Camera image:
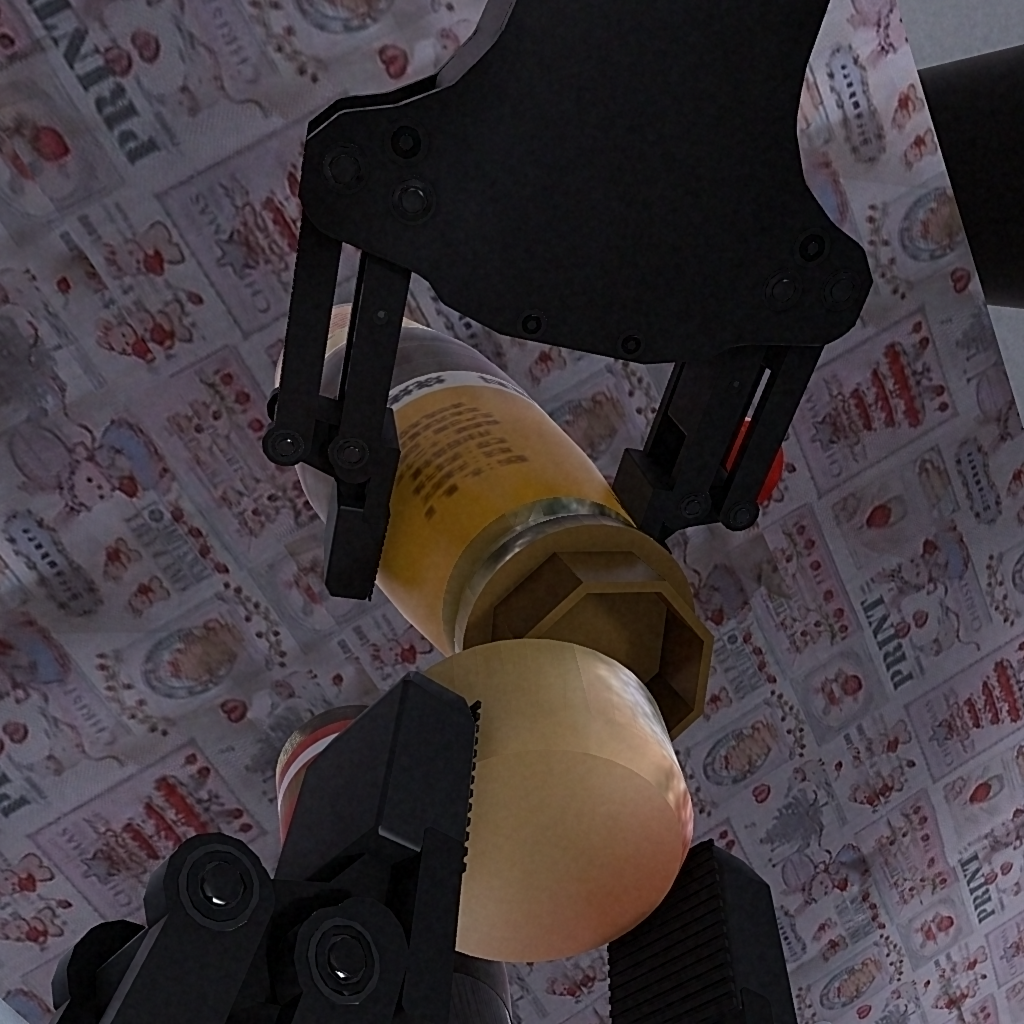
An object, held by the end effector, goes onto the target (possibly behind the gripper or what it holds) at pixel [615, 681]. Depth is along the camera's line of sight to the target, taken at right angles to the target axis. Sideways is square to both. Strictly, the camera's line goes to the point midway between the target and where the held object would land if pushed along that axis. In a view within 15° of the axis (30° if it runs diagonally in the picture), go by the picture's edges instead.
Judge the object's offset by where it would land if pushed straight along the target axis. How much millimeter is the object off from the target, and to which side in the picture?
14.6 mm to the left

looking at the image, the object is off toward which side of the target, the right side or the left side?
the left side

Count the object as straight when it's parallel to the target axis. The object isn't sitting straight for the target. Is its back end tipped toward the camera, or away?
Away

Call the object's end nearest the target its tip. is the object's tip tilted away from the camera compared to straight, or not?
no

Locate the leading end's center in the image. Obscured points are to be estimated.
x=521, y=757

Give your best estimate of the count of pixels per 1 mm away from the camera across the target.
6.7

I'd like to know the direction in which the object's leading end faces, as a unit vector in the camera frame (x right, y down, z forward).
[-0.09, -0.46, 0.88]

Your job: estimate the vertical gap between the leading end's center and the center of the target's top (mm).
9.0 mm

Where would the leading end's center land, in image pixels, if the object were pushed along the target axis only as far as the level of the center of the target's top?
x=503, y=719

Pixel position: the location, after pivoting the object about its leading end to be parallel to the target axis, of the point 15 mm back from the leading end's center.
x=558, y=834
